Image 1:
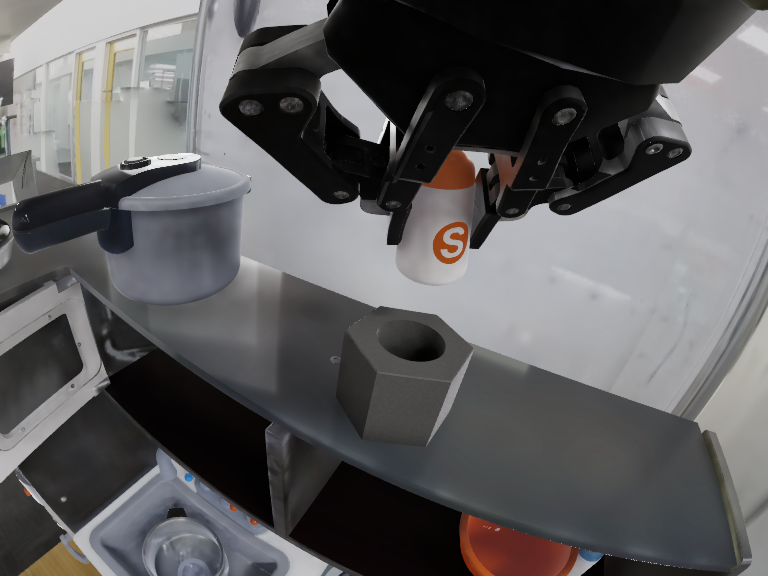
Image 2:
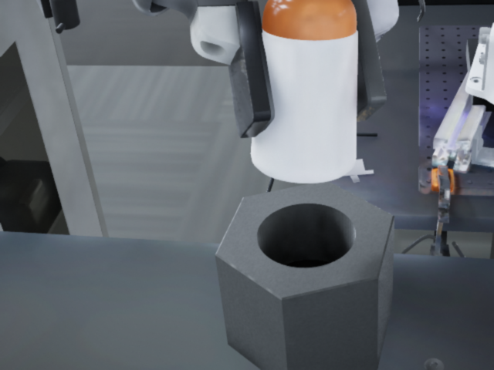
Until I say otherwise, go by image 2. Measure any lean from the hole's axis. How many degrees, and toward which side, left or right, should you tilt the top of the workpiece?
5 degrees, left
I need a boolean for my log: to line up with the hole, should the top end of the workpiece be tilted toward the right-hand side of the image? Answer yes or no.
no
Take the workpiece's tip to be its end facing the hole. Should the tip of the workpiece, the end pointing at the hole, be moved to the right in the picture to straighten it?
Yes
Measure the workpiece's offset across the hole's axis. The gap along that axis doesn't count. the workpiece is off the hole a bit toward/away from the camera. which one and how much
toward, 8.5 mm
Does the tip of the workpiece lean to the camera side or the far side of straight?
It leans to the camera side, by 12°.
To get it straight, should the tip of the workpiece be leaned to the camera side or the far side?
Lean it 12° to the far side.
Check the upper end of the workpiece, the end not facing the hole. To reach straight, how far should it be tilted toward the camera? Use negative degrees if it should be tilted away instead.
12°
